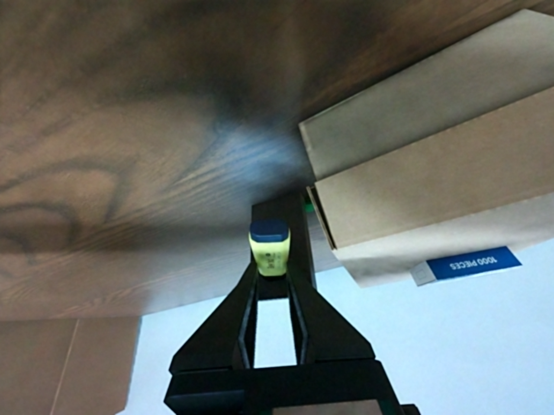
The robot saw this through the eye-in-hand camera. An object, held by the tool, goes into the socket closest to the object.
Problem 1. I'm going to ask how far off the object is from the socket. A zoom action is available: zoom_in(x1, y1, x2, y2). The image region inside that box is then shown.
zoom_in(150, 200, 300, 350)
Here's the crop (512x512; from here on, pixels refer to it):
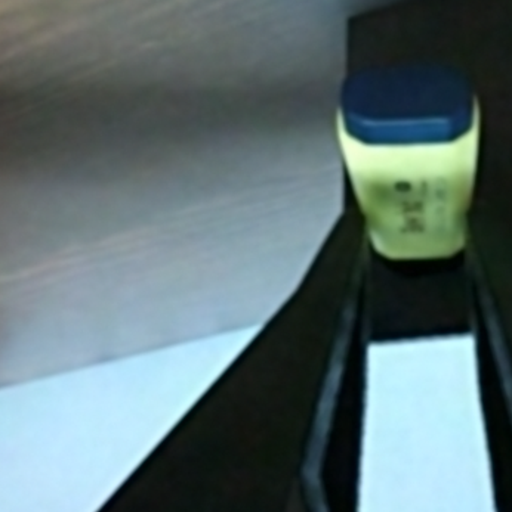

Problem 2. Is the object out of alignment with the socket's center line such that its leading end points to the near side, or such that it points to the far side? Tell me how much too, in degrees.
22 degrees to the far side

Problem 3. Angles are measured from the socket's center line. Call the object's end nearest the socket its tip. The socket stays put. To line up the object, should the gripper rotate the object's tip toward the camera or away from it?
Rotate the tip 22° toward the camera.

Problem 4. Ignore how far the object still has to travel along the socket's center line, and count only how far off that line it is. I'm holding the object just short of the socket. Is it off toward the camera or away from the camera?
It's off toward the camera.

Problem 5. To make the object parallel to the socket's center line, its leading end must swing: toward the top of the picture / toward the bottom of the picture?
up

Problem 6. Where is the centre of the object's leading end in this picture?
[419, 231]

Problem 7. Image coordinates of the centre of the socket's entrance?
[425, 244]

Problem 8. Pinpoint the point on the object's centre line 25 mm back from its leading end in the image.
[416, 203]

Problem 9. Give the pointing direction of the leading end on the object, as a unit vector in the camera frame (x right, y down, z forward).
[0.00, 0.53, 0.85]

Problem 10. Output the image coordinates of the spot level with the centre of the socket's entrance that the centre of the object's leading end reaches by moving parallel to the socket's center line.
[436, 238]
